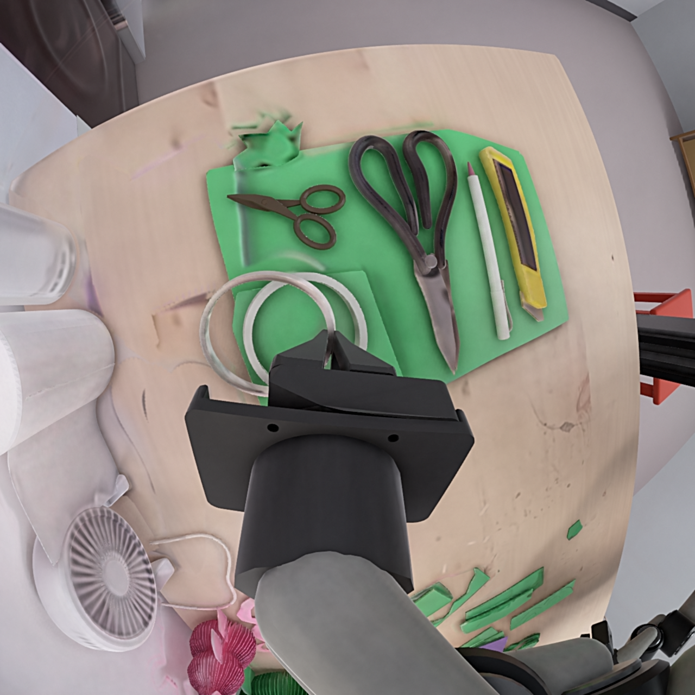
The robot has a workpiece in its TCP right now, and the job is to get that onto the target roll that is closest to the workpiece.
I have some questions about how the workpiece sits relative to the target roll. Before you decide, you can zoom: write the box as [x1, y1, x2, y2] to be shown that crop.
[80, 120, 460, 500]
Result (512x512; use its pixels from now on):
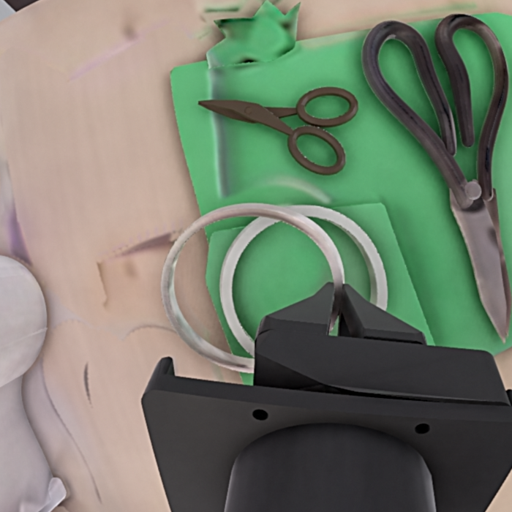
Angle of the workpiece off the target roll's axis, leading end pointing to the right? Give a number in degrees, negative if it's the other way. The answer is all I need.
9.5
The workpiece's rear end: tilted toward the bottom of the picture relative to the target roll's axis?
Yes
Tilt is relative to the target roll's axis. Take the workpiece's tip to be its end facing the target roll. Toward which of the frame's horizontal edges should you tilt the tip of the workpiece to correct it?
Toward the bottom edge
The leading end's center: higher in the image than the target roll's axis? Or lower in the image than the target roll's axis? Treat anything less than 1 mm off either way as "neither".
Higher
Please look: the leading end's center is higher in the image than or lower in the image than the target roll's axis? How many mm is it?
4.2 mm higher
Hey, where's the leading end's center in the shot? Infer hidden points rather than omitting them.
(252, 287)
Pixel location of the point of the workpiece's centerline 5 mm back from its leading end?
(249, 291)
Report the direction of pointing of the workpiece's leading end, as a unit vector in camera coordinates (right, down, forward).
[-0.02, -0.42, 0.91]
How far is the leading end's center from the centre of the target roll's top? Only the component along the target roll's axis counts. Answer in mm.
Hard to tell from nearly end-on: probably 12 to 37 mm. A look from the side would settle it.
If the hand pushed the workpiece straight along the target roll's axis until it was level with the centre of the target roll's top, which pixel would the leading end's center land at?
(253, 284)
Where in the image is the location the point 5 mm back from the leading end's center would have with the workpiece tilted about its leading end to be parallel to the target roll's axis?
(251, 288)
